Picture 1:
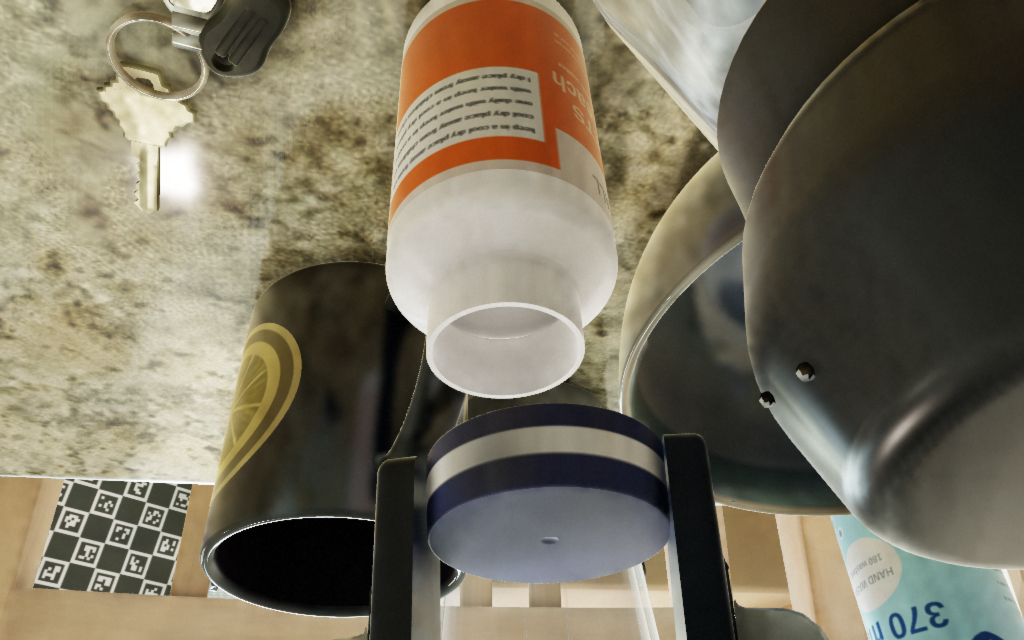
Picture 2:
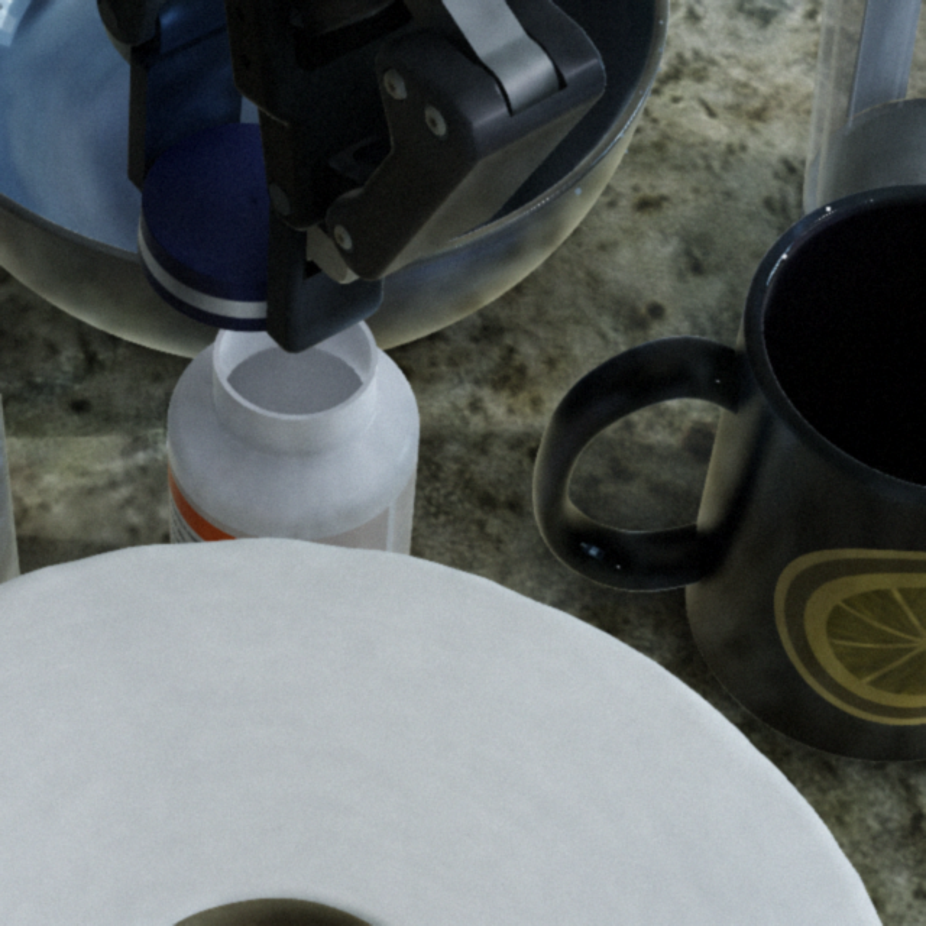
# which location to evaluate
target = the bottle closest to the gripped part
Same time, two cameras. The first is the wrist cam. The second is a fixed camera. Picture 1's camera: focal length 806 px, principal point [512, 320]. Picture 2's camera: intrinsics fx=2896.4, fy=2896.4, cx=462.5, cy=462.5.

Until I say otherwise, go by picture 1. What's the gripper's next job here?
Shift the gripped part 6.1 mm to the left and 7.3 mm further from the camera. Then guide it straight on.
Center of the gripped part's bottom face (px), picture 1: [545, 464]
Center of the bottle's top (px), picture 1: [505, 354]
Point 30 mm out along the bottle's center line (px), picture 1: [511, 490]
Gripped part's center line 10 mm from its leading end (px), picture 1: [548, 520]
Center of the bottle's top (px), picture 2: [295, 354]
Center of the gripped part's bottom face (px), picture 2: [246, 249]
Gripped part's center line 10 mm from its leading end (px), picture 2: [248, 213]
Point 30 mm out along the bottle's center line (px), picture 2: [298, 253]
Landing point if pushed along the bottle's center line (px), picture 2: [246, 348]
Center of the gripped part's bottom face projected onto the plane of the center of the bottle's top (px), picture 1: [535, 329]

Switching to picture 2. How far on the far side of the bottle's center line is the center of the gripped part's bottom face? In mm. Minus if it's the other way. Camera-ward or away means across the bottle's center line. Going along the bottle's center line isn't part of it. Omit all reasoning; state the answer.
1.3

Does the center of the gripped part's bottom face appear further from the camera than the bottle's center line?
Yes
